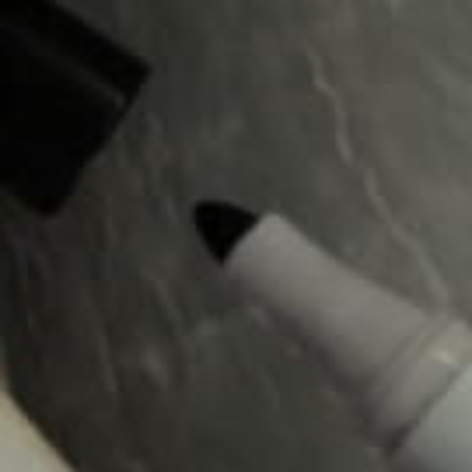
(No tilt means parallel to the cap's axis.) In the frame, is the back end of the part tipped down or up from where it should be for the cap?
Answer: down
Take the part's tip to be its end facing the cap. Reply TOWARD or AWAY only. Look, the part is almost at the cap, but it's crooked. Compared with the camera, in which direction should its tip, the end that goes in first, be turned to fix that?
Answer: TOWARD
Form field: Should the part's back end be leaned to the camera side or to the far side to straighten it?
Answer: The back end should be leaned 13° to the far side.
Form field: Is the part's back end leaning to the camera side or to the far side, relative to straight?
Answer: The back end leans 13° to the camera side.
